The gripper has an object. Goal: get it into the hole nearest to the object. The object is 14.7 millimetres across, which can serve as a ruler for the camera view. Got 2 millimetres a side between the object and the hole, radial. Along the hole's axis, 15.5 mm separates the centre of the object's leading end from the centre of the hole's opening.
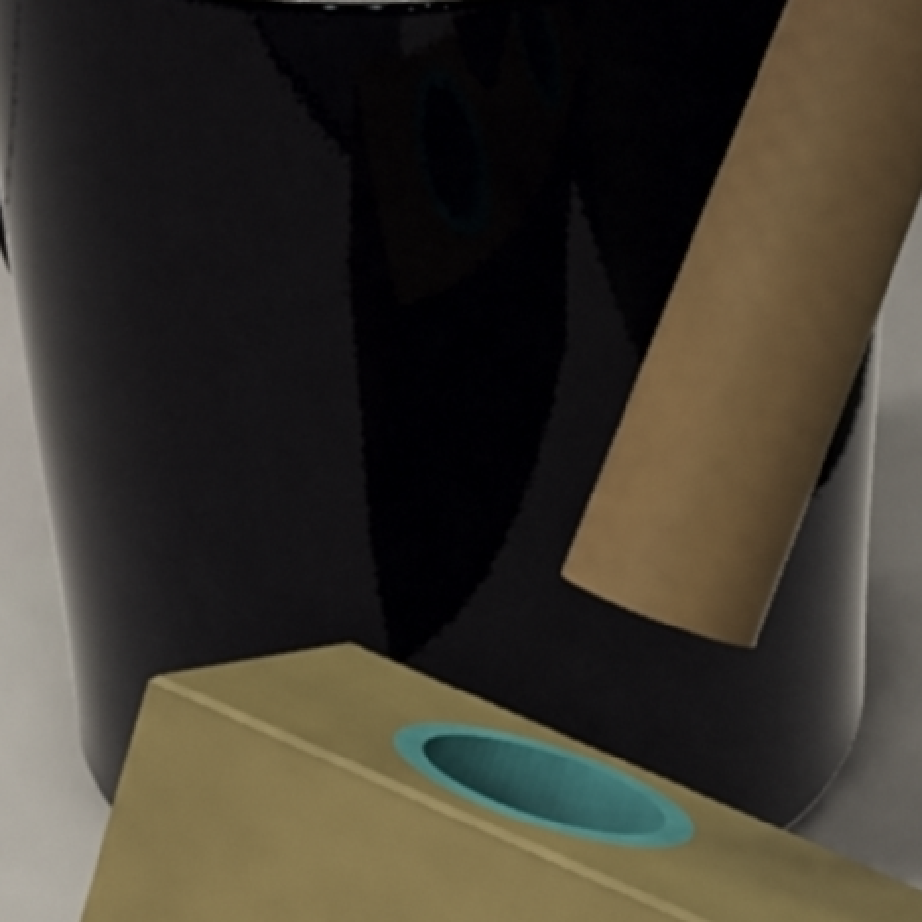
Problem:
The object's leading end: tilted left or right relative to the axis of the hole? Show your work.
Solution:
Leading end at (658, 609)
30 mm back along its center line: (811, 206)
If it were straight, that would be at (792, 201)
The difference has a component of 20.2 px right
At about 14.44 px/mm, that's 20.2 / 14.44 = 1.4 mm
Its rear end leans asin(1.4 / 30) = 3° that way, so its leading end points left
Answer: Left
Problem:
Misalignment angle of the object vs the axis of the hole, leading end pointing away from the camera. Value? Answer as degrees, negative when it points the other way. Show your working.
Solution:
If it were straight, the object would be seen about 78° from end-on
It's seen about 84° from end-on
Its rear end leans 84 - 78 = 6° away from the camera, so its leading end points towards the camera
Answer: -6
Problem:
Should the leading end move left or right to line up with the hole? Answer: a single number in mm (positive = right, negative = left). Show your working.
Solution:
Leading end at (658, 609), hole at (544, 783)
Gap along the axis ≈ 15.5 mm
Pushed straight in, it lands at (592, 808)
Its miss has a component of 53.1 px right
Scale that way ≈ 13.68 px/mm
Offset = 53.1 / 13.68 = 3.9 mm
Answer: -3.9
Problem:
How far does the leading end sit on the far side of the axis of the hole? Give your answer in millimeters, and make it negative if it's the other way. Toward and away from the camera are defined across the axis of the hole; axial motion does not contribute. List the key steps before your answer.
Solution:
Leading end at (658, 609), hole at (544, 783)
Gap along the axis ≈ 15.5 mm
Pushed straight in, it lands at (592, 808)
Its miss has a component of 9.0 px towards the camera
Scale that way ≈ 3.52 px/mm
Offset = 9.0 / 3.52 = 2.6 mm
Answer: -2.6
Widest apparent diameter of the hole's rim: 255 px
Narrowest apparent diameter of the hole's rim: 65 px
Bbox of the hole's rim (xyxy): [422, 734, 665, 834]
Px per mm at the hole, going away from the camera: 3.5
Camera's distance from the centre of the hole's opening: 25.8 cm
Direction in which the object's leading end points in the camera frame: [-0.34, 0.92, 0.20]
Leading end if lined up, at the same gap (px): (608, 585)
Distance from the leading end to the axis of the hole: 4.6 mm
